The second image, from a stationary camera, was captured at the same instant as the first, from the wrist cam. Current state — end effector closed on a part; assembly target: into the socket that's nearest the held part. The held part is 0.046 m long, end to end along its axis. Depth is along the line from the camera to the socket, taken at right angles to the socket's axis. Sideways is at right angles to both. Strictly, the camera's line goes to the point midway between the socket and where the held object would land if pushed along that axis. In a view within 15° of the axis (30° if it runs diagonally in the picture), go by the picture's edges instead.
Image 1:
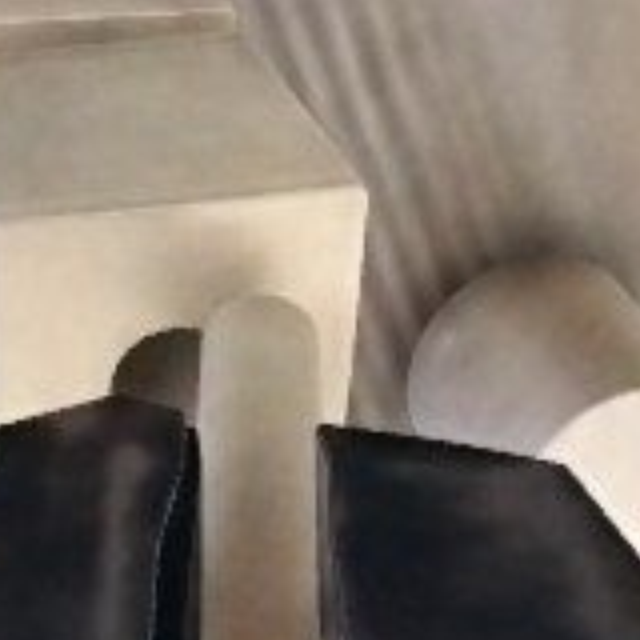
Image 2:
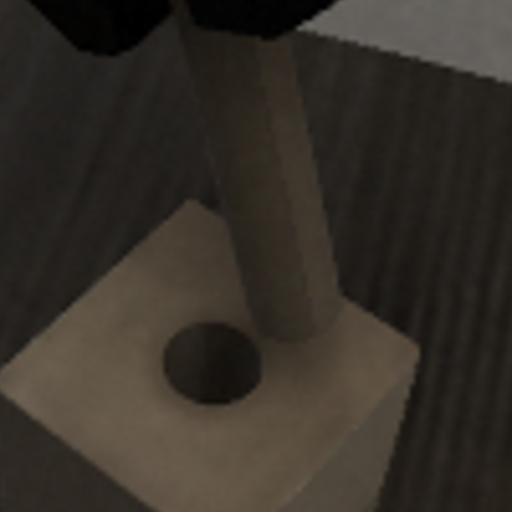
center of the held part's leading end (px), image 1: (261, 343)
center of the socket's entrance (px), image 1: (171, 383)
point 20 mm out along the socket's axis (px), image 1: (263, 535)
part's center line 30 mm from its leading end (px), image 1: (260, 586)
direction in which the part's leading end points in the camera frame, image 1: [0.02, -0.53, 0.85]
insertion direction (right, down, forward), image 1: [-0.32, -0.53, 0.78]
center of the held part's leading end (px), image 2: (296, 313)
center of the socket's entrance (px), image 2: (212, 362)
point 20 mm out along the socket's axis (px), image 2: (227, 225)
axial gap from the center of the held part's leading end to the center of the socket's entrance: 6 mm
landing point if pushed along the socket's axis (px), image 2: (290, 348)
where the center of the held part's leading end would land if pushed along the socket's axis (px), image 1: (235, 305)
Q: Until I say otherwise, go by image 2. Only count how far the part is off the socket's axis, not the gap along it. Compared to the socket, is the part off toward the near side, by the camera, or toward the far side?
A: Toward the far side, 3 mm.
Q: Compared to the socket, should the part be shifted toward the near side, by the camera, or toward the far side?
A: Toward the near side, 3 mm.
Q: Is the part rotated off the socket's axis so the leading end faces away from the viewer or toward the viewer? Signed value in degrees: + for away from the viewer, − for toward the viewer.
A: -11
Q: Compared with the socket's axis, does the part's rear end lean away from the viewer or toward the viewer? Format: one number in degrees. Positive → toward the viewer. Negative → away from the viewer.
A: -11
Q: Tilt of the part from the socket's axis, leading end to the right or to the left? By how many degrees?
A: right, 17°
